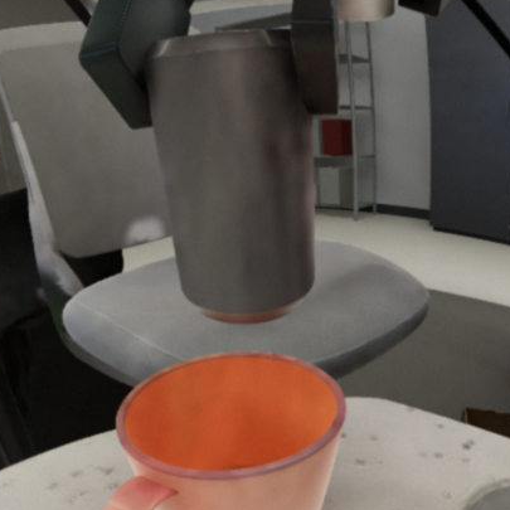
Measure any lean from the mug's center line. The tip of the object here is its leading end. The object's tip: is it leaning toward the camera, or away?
away
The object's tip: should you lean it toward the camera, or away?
toward
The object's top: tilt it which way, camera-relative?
Away from the camera.
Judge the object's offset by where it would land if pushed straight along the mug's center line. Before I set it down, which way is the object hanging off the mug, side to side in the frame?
Right
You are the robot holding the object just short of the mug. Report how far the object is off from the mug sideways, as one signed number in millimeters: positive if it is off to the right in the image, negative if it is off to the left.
+6.7 mm
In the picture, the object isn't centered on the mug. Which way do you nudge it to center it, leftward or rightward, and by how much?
Leftward, 6.7 mm
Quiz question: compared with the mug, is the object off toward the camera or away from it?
Toward it
